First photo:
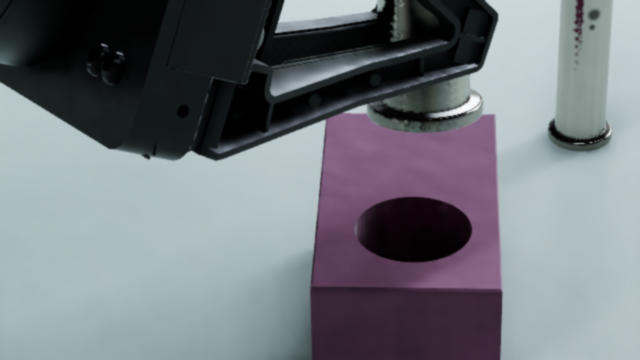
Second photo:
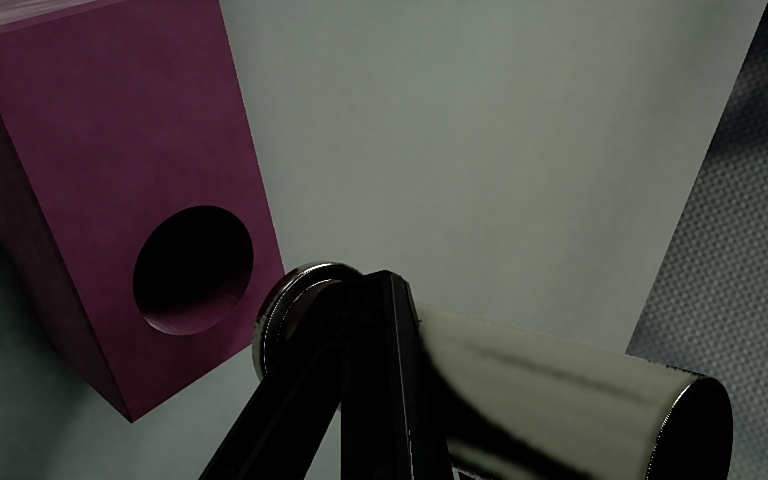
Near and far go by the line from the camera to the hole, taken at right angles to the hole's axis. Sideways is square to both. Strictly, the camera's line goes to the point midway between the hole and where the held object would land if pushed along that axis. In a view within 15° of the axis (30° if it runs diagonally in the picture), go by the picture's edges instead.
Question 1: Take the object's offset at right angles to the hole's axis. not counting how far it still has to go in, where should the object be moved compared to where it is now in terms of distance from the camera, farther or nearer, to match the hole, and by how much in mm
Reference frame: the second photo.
nearer, 3.4 mm
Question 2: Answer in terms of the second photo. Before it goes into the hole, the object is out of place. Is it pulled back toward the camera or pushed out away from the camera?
Pushed out
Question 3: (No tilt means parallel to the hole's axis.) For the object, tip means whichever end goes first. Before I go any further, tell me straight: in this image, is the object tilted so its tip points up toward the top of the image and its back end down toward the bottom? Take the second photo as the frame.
No
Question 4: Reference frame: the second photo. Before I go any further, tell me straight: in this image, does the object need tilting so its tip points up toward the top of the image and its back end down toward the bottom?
Yes
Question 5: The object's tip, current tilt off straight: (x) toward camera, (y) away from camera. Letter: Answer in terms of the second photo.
y
